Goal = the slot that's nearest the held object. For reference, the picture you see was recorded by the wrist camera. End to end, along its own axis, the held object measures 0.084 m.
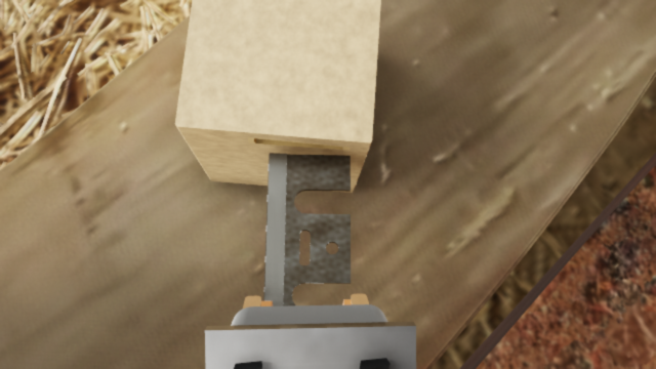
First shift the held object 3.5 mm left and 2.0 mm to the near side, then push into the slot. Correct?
Not yet. Swing the held object's tail end 4° left and 3° to the far side, pivoting on its leading end. Then make that move, and slide it straight in.

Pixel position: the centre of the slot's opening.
(298, 144)

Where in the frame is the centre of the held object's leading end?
(309, 155)

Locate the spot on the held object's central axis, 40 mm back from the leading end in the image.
(307, 288)

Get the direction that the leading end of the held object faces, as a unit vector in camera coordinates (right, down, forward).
[0.01, -0.96, 0.27]

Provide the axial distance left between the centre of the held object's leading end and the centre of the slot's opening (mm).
2.4 mm

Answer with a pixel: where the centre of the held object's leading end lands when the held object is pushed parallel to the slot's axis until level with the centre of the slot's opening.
(310, 147)
